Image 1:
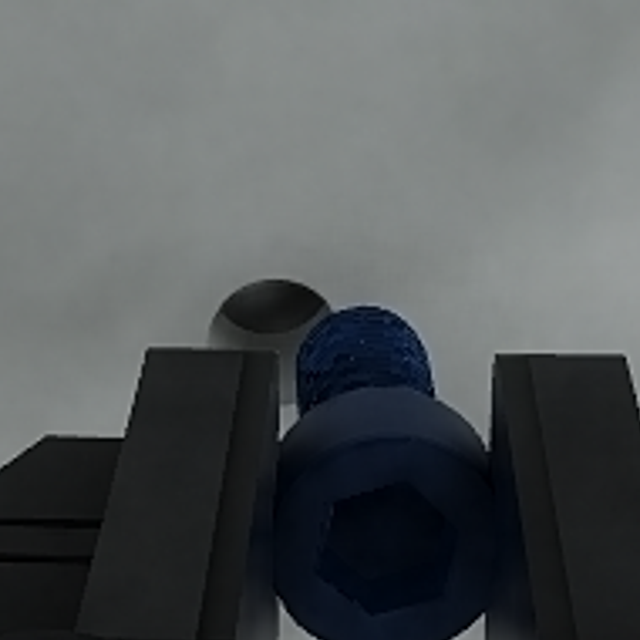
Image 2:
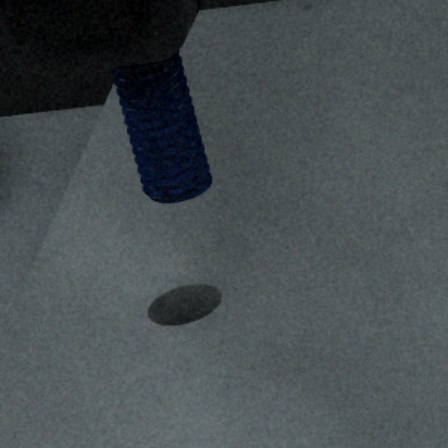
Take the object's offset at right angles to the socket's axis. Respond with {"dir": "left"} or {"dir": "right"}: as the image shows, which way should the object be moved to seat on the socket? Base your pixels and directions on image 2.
{"dir": "left"}

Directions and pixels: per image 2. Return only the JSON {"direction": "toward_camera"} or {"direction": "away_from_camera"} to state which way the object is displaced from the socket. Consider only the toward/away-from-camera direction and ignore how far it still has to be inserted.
{"direction": "toward_camera"}
